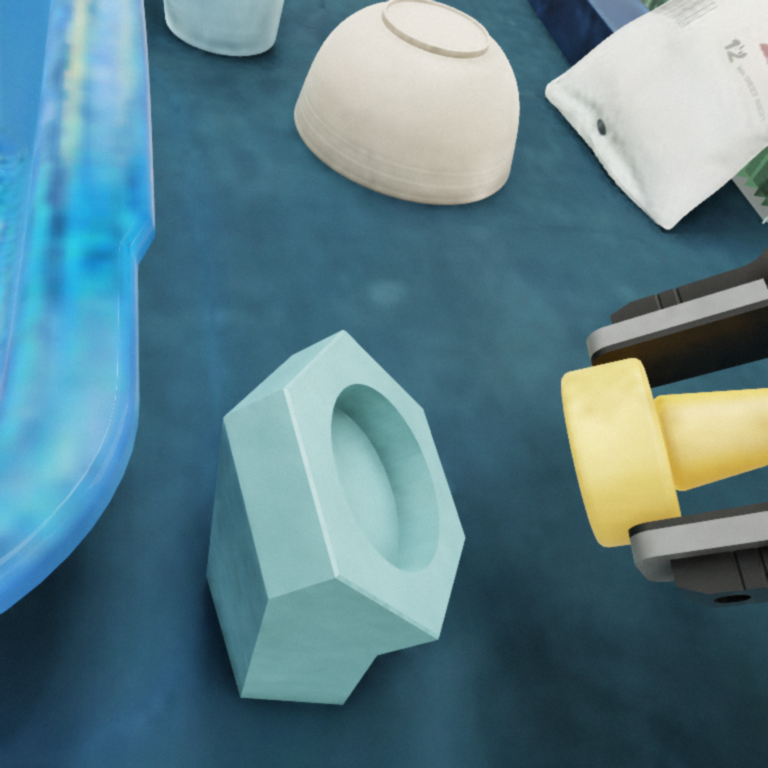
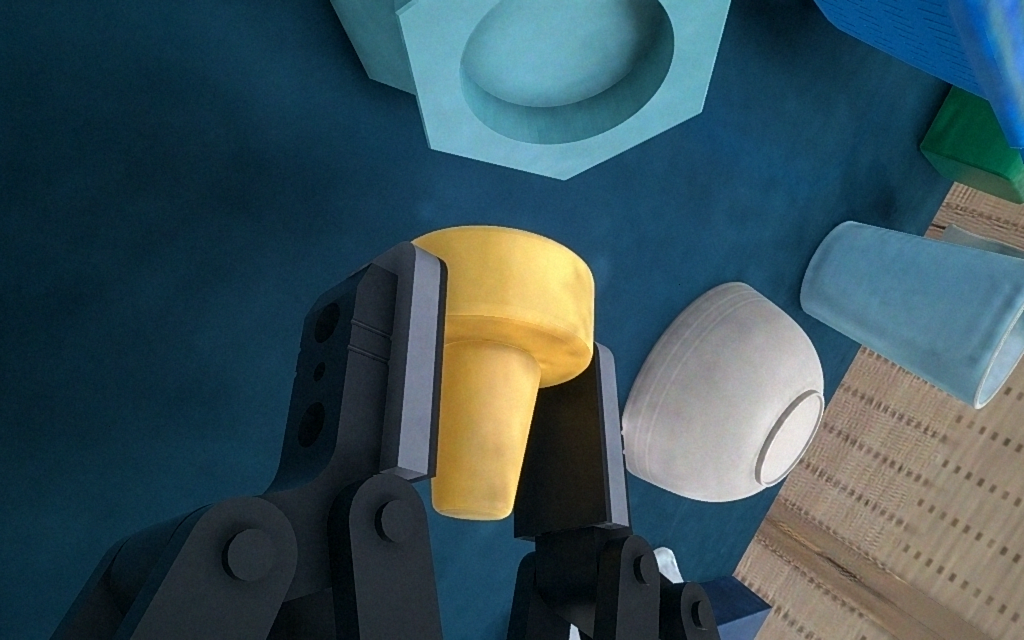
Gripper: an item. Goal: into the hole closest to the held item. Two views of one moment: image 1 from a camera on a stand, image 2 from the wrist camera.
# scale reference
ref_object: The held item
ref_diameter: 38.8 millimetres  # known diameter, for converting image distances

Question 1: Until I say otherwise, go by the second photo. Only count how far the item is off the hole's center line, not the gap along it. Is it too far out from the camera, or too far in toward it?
Too far out from the camera, 15.1 mm.
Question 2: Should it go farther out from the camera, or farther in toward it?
Farther in toward the camera, 15.1 mm.
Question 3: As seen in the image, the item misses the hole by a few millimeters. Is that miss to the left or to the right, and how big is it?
To the left, 20.6 mm
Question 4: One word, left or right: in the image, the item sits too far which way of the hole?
left
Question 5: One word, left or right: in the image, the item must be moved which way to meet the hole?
right
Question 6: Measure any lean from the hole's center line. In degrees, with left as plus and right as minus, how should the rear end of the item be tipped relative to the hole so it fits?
-11.1°
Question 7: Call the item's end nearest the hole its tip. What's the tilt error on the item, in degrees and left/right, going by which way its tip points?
11.1° right
